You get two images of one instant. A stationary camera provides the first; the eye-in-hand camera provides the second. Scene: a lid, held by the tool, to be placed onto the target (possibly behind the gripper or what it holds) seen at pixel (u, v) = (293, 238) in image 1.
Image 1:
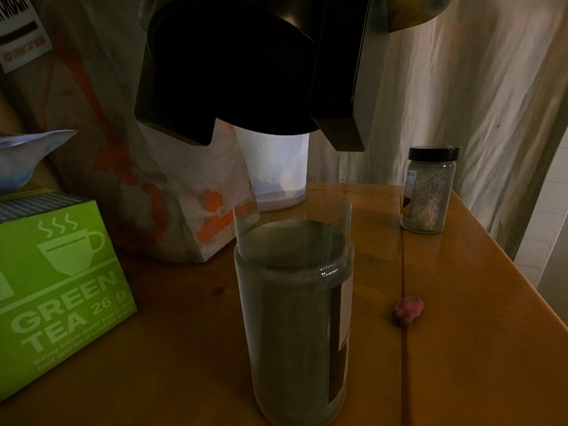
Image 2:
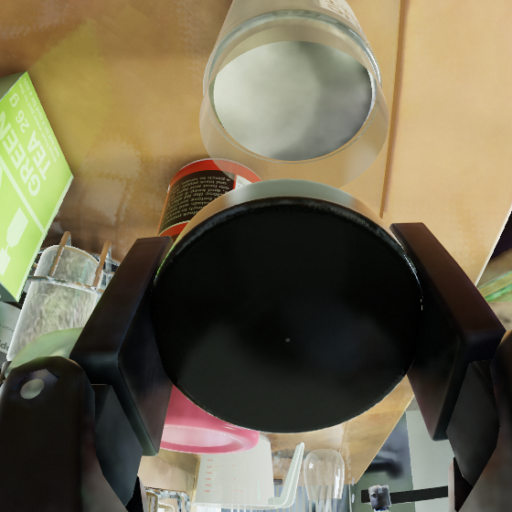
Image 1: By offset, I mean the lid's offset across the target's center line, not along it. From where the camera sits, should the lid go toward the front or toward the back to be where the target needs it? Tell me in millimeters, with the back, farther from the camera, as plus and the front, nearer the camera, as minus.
+11.5 mm
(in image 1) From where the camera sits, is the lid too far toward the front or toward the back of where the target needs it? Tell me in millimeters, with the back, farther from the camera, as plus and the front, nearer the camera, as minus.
-11.5 mm
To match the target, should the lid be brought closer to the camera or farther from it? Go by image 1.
Farther
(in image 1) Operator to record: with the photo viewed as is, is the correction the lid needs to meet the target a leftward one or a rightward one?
Rightward
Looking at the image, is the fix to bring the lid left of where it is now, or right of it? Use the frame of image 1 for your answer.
The fix is to bring it right.
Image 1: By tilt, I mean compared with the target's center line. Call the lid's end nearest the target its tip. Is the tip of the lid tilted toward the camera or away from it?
toward
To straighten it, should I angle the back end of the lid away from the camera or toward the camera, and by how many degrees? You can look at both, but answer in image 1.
Toward the camera, 23.7 degrees
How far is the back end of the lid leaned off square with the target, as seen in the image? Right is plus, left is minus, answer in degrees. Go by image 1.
15.4°
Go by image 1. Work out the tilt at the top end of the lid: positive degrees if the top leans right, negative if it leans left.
+15.4°
